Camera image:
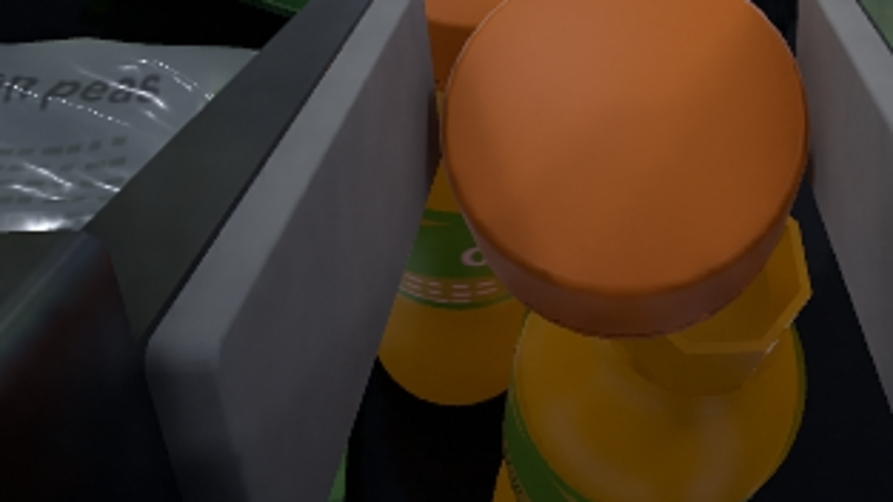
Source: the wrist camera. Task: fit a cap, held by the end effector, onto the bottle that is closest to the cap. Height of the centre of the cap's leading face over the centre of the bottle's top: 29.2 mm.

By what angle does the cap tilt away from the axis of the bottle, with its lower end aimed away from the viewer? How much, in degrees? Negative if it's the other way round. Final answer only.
13
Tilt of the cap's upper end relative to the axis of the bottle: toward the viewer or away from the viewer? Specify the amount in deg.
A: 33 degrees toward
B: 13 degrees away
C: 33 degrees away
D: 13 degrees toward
D
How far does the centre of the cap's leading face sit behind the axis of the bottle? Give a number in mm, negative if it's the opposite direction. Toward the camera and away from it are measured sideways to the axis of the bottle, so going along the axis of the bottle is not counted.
-11
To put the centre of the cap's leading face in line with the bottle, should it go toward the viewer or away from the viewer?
away
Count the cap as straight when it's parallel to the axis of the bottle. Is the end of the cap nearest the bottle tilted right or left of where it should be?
right
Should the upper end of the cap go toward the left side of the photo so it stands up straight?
No
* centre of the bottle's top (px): (714, 258)
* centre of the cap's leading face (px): (628, 178)
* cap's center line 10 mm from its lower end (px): (627, 142)
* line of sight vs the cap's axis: 19 degrees
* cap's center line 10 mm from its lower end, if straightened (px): (644, 125)
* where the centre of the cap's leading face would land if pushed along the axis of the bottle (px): (595, 293)
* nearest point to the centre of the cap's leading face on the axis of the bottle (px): (772, 142)
